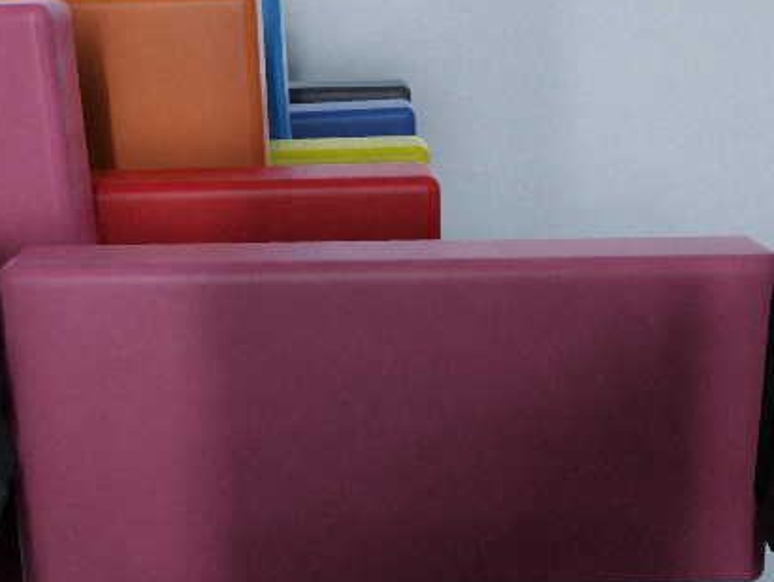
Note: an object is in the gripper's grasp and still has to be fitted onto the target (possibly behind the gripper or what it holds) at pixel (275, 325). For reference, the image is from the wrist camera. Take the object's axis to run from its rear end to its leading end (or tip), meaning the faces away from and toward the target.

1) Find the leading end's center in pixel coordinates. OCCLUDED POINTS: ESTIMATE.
(391, 396)

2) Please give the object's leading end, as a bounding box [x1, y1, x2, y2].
[20, 232, 756, 551]

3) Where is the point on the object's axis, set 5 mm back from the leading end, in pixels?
(394, 425)

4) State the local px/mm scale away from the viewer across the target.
14.0

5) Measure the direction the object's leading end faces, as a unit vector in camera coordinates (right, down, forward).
[-0.02, -0.28, 0.96]

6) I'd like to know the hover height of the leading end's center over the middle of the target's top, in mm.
10.2 mm

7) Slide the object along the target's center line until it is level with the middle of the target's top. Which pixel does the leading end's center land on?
(386, 343)

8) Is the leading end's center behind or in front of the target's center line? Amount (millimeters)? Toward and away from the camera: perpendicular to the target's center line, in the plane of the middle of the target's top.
Behind, 1.0 mm

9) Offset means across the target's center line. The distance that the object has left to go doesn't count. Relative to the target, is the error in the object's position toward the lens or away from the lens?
Away from the lens

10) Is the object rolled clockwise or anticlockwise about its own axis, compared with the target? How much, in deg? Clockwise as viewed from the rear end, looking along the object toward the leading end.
0°

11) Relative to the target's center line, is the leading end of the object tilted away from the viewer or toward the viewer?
Away

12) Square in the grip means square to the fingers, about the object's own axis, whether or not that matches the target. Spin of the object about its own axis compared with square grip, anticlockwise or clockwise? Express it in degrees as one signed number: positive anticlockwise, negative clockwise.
+1
